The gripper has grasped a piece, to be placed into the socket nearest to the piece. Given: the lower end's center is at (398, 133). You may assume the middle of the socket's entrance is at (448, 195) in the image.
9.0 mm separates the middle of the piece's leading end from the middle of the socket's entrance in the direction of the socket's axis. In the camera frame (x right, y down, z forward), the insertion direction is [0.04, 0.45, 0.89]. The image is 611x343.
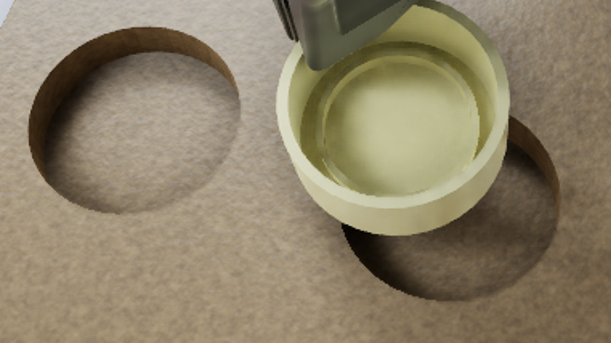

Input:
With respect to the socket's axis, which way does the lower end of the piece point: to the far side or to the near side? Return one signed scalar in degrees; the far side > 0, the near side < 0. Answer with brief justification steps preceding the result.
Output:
If it were straight, the piece would be seen about 28° from end-on
It's seen about 22° from end-on
Its top leans 28 - 22 = 6° to the near side, so its lower end points to the far side
Answer: 6
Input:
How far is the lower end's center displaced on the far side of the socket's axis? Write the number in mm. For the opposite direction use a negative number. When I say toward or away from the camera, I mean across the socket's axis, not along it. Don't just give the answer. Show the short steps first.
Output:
Lower end at (398, 133), socket at (448, 195)
Gap along the axis ≈ 9.0 mm
Pushed straight in, it lands at (400, 161)
Its miss has a component of 35.9 px to the far side
Scale that way ≈ 6.07 px/mm
Offset = 35.9 / 6.07 = 5.9 mm
Answer: 5.9
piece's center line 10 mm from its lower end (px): (393, 106)
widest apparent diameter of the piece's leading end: 216 px
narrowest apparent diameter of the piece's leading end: 199 px
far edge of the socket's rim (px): (443, 98)
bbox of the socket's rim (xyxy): [337, 98, 559, 301]
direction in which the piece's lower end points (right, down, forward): [0.07, 0.35, 0.93]
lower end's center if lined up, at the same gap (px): (448, 168)
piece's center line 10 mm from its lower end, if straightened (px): (395, 99)
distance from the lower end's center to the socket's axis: 9.1 mm
